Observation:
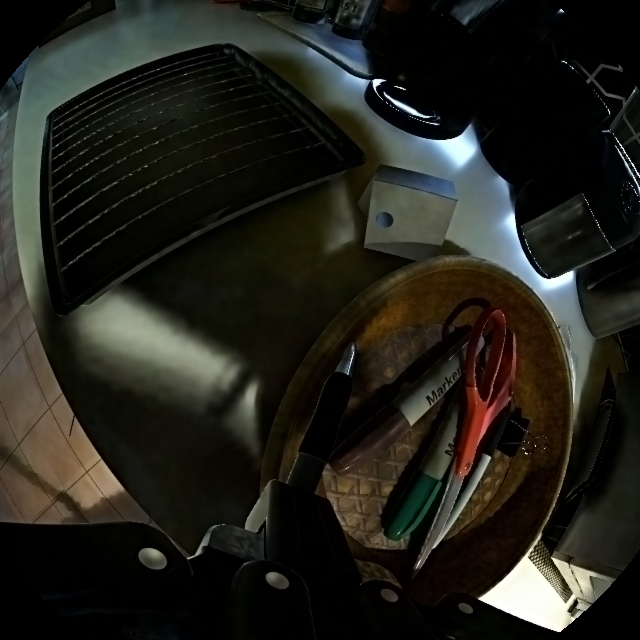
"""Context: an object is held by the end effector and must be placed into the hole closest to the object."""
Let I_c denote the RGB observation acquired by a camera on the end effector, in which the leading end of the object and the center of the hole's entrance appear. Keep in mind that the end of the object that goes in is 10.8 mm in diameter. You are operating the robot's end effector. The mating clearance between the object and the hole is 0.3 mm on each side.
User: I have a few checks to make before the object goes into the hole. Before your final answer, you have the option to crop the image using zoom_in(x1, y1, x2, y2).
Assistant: zoom_in(190, 140, 500, 450)
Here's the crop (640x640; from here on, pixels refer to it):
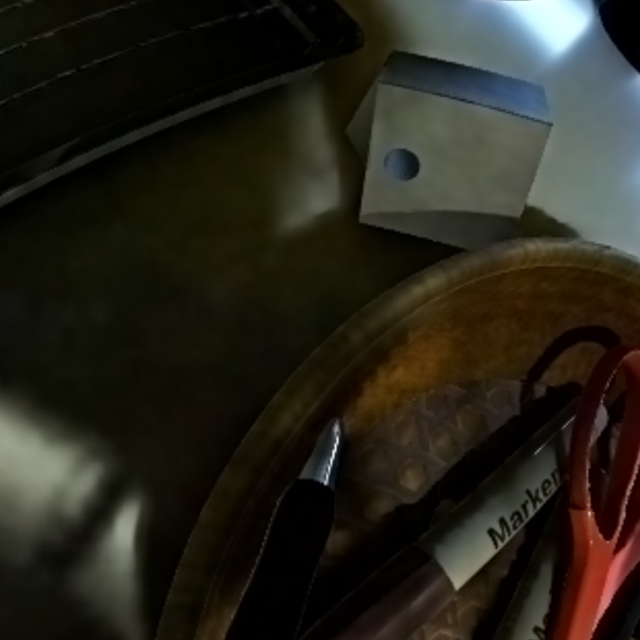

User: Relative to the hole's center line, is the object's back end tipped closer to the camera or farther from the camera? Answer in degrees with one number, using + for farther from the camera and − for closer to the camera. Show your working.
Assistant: Leading end at (337, 421)
30 mm back along its center line: (289, 558)
If it were straight, that would be at (292, 559)
The difference has a component of 0.0 px closer to the camera
At about 1.87 px/mm, that's 0.0 / 1.87 = 0.0 mm
Its back end leans asin(0.0 / 30) = 0° that way
Answer: 0

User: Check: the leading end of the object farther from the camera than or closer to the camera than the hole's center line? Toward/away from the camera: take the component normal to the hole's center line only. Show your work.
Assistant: Leading end at (337, 421), hole at (401, 164)
Gap along the axis ≈ 92.8 mm
Pushed straight in, it lands at (406, 181)
Its miss has a component of 14.8 px farther from the camera
Scale that way ≈ 2.73 px/mm
Offset = 14.8 / 2.73 = 5.4 mm
Answer: farther

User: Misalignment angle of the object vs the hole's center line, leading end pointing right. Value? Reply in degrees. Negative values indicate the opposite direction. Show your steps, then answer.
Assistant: Leading end at (337, 421)
30 mm back along its center line: (289, 558)
If it were straight, that would be at (292, 559)
The difference has a component of 3.5 px left
At about 5.84 px/mm, that's 3.5 / 5.84 = 0.6 mm
Its back end leans asin(0.6 / 30) = 1° that way, so its leading end points right
Answer: 1

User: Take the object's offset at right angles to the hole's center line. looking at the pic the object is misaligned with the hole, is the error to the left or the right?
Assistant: to the right

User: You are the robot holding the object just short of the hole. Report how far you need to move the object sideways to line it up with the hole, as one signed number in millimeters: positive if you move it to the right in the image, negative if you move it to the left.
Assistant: -2.8 mm

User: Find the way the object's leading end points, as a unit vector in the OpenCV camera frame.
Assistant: [0.34, -0.74, 0.59]
